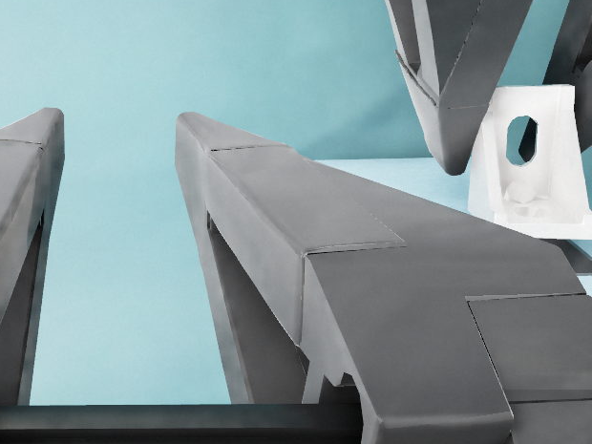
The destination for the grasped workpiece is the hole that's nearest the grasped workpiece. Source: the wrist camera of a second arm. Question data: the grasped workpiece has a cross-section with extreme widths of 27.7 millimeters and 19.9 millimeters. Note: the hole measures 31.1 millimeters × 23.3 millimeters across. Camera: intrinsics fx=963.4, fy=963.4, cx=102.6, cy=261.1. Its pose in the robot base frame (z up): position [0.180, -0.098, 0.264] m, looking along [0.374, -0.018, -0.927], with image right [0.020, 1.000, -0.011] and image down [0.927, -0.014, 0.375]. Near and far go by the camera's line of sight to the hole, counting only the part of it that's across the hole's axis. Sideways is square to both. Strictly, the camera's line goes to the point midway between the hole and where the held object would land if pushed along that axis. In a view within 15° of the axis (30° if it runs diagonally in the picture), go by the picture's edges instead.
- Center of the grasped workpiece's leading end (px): (527, 223)
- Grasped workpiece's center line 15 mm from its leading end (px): (533, 152)
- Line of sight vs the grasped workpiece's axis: 78°
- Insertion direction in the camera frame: [0.02, 0.93, 0.37]
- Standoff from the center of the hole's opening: 5.9 mm
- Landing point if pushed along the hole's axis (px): (523, 250)
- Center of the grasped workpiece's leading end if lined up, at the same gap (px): (523, 219)

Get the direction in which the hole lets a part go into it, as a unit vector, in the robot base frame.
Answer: [1.00, 0.00, 0.00]

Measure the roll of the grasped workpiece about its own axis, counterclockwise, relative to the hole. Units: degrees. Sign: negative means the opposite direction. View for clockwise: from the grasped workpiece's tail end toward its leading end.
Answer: -11

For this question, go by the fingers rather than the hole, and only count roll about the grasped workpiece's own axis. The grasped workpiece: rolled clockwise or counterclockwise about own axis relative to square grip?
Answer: Clockwise

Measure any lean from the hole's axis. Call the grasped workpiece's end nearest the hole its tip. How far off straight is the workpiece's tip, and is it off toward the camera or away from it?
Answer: 7°, toward the camera

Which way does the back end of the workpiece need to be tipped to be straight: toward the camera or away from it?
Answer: The back end needs to be tipped toward the camera.

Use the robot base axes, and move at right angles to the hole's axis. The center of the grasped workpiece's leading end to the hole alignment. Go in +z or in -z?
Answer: -z

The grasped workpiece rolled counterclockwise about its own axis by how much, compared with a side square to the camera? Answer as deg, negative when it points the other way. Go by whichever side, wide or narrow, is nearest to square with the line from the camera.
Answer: 13

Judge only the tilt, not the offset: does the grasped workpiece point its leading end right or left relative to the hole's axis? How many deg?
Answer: 4° right

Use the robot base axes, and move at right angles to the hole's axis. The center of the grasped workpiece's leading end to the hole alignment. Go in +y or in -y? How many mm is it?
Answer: 0.0 mm

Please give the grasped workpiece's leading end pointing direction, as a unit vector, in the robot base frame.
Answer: [0.99, 0.01, 0.13]

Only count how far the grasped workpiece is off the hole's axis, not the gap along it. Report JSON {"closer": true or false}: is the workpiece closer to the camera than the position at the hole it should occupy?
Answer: {"closer": true}

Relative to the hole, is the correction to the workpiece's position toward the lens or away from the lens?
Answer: Away from the lens

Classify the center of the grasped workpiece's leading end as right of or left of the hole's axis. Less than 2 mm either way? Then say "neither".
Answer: neither

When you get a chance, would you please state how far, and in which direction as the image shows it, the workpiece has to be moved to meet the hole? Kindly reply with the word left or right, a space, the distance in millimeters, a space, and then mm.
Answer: left 1.1 mm
